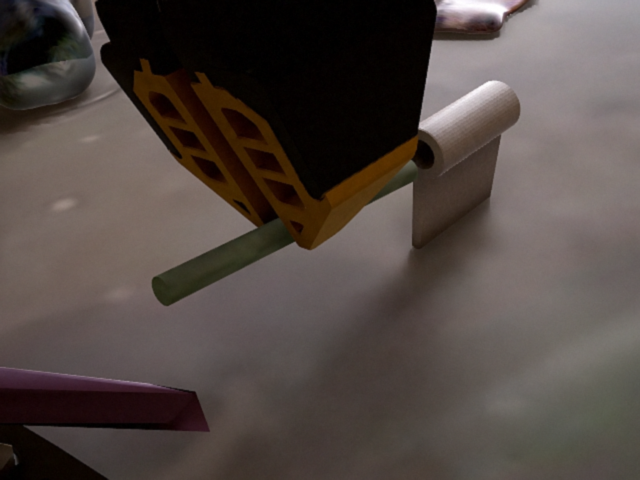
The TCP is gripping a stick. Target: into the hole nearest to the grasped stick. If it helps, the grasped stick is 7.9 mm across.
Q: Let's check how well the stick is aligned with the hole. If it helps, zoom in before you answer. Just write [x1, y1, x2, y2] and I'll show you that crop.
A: [370, 120, 470, 220]
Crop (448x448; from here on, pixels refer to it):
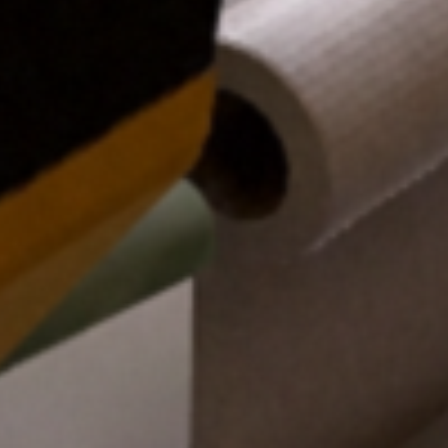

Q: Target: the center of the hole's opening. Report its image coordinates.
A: (230, 155)

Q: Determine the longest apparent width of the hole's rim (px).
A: 145 px

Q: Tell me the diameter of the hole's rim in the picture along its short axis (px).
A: 101 px

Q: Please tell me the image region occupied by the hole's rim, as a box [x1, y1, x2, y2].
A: [173, 88, 289, 220]

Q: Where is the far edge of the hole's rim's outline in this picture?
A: (188, 182)

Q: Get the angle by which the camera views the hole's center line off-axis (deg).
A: 46.1°

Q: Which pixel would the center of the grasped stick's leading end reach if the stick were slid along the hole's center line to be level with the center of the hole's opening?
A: (240, 180)
